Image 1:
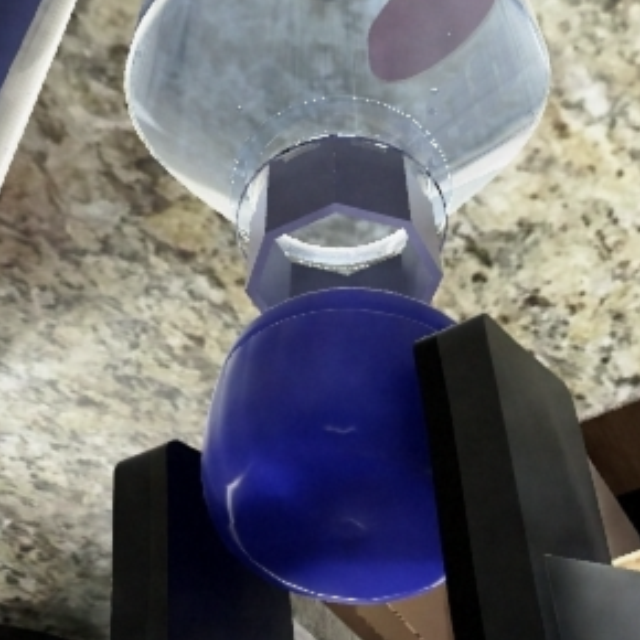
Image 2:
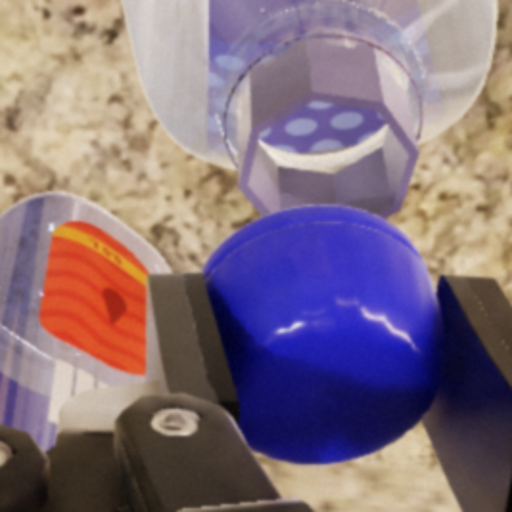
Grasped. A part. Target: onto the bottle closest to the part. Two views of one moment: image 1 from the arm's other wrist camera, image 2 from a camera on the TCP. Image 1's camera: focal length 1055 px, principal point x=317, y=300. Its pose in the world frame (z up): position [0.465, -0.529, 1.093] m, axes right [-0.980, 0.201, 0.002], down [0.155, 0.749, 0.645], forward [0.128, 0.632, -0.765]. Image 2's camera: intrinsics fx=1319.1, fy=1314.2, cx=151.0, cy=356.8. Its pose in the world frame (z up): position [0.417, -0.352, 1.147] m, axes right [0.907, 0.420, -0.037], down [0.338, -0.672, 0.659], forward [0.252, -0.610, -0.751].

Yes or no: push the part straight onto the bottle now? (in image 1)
No. Tilt the part's back end 6° to the right, pivoting on its leading end. Move the part 0.0015 m to the left and 0.0047 m further from the camera. Then guide it straight on.
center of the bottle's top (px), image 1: x=343, y=284
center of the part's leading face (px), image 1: x=359, y=387
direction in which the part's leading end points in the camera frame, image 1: [0.10, -0.63, 0.77]
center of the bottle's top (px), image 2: x=327, y=170
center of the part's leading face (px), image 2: x=307, y=289
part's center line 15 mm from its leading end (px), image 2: x=322, y=369
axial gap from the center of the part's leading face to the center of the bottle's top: 0.0244 m
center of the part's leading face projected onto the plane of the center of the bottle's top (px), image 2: x=299, y=187
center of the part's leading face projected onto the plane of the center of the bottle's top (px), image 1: x=353, y=256
